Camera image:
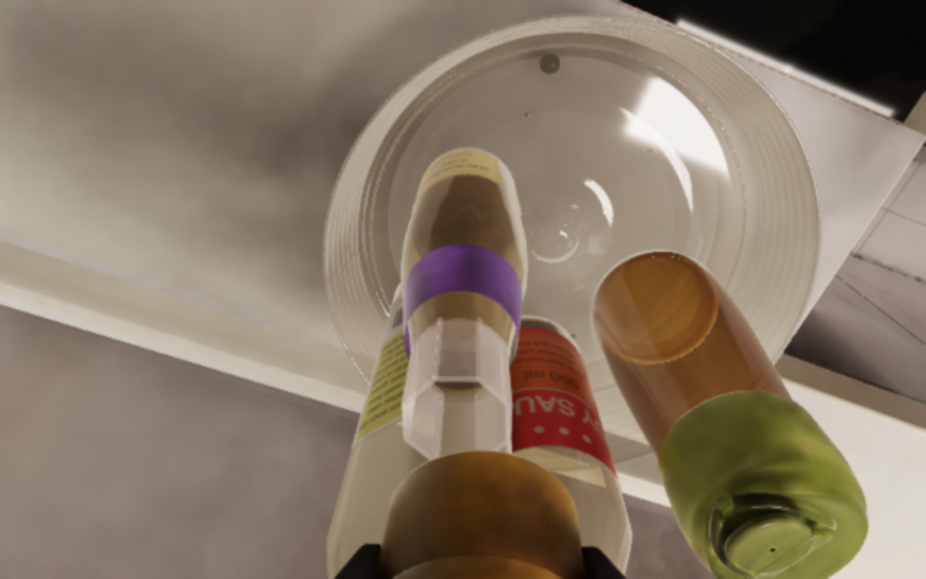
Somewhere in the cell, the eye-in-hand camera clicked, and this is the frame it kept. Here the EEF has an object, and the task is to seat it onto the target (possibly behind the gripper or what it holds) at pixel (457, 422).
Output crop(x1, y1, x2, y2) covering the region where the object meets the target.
crop(290, 129, 740, 579)
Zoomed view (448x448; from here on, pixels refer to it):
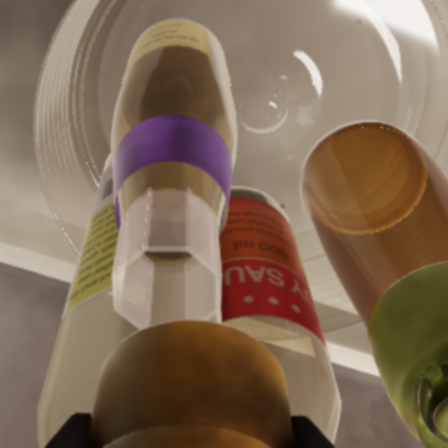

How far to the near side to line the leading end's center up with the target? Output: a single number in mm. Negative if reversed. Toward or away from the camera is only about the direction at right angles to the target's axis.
-8.3

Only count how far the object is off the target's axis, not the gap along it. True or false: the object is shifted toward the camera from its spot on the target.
True

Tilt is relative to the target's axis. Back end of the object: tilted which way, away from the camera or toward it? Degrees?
Away from the camera, 5.1°

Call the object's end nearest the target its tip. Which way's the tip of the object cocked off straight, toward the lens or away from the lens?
Toward

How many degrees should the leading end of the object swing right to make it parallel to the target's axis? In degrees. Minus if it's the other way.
-1.0

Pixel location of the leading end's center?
(191, 385)

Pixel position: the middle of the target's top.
(166, 292)

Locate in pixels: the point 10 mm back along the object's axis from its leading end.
(191, 434)

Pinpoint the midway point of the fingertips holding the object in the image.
(189, 443)

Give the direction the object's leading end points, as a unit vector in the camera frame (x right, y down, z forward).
[0.04, -0.51, 0.86]

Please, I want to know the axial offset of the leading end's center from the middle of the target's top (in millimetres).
37.9 mm

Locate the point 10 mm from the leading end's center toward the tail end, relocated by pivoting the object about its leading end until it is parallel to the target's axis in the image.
(192, 430)

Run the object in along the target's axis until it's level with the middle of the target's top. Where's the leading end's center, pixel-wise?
(190, 264)
